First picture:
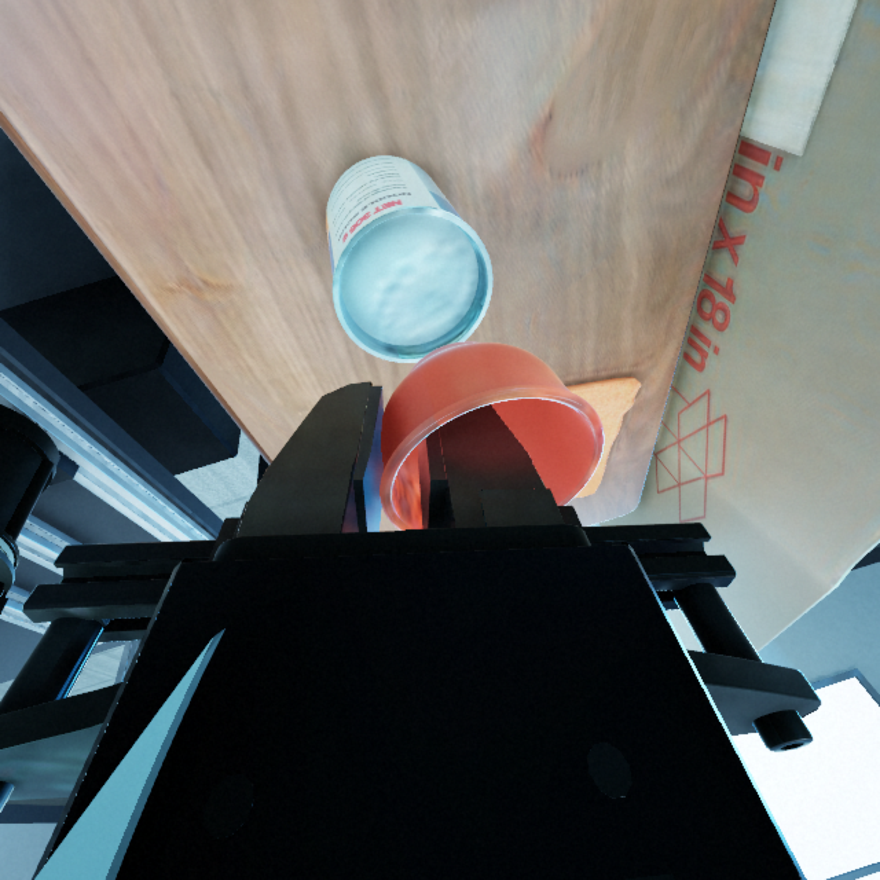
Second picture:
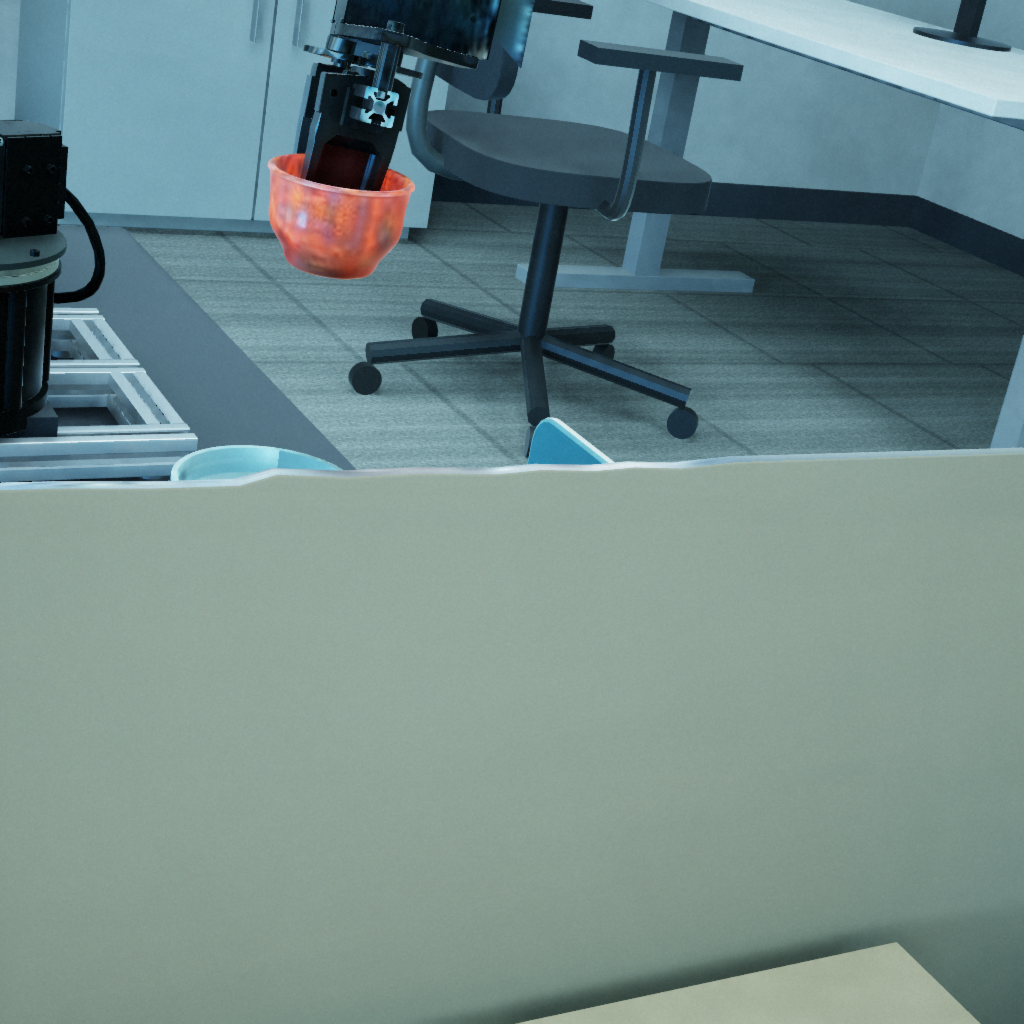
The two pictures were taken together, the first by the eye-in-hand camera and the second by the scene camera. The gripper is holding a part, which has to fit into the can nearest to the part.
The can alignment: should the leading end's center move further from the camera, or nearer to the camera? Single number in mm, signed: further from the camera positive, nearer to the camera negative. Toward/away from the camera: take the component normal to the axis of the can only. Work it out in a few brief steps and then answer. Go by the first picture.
The first picture: leading end at (456,387), can at (415,295)
The second picture: leading end at (329,268), can at (267,480)
Let g be the gap along the axis, d the offset away from the first picture's camera, and s the offset to the right in the first picture
s ≈ 0.8 mm
In the first picture it looks 24.3 mm out along the axis: 0.48 g + 0.88 d = 24.3
In the second picture it looks 71.3 mm out along the axis: 0.92 g - 0.19 d - 0.33 s = 71.3
Solving: g = 75.0 mm, d = -13.3 mm
=> 13.3
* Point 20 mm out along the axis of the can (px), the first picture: (426,321)
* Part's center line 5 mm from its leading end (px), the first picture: (461,399)
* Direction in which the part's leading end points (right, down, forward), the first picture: [-0.23, -0.69, 0.69]
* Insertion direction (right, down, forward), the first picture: [-0.23, -0.70, 0.68]
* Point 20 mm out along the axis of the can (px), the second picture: (273,425)
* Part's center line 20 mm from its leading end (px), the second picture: (337,208)
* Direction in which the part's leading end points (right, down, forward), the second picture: [-0.18, 0.91, 0.38]
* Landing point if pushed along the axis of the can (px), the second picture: (301,478)
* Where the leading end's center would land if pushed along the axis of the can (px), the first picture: (405,265)

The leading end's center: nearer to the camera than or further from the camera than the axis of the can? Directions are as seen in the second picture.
Further
